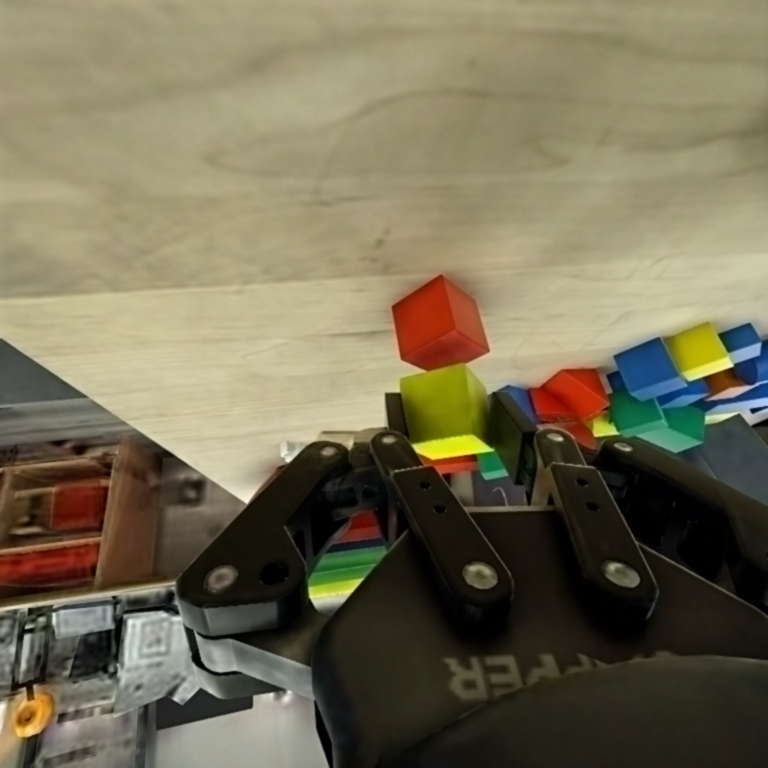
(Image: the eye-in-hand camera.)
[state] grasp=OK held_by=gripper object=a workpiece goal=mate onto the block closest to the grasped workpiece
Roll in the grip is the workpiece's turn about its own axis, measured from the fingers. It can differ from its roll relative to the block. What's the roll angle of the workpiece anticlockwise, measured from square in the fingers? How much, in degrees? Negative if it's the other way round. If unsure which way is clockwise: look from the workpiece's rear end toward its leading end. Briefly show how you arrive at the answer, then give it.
Across its leading end, its midline runs from (414, 389) to (476, 375)
Square in the fingers, that would run from (411, 382) to (476, 382)
So it's rolled about 31° anticlockwise
Final answer: 31

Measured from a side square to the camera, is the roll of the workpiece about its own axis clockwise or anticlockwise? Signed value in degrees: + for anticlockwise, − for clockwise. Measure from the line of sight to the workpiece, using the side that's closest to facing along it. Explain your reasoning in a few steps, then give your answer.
Across its leading end, its midline runs from (414, 389) to (476, 375)
Square to the camera, that would run from (411, 385) to (477, 379)
So it's rolled about 20° anticlockwise
Final answer: 20

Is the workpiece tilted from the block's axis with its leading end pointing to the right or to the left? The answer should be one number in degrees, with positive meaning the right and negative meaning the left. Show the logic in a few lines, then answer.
Leading end at (444, 382)
20 mm back along its center line: (448, 426)
If it were straight, that would be at (453, 426)
The difference has a component of 5.6 px to the left
At about 2.45 px/mm, that's 5.6 / 2.45 = 2.3 mm
Its rear end leans asin(2.3 / 20) = 7° that way, so its leading end points to the right
Final answer: 7

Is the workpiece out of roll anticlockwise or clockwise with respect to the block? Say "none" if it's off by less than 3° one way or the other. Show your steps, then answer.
Across its leading end, its midline runs from (414, 389) to (476, 375)
Matched to the block, that would run from (417, 391) to (473, 372)
So it's rolled about 12° clockwise
Final answer: Clockwise
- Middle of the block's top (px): (446, 356)
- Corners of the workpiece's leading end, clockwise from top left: (398, 377), (464, 361), (486, 387), (427, 399)
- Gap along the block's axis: 12.1 mm
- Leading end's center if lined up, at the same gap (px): (451, 380)
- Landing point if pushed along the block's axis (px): (438, 358)
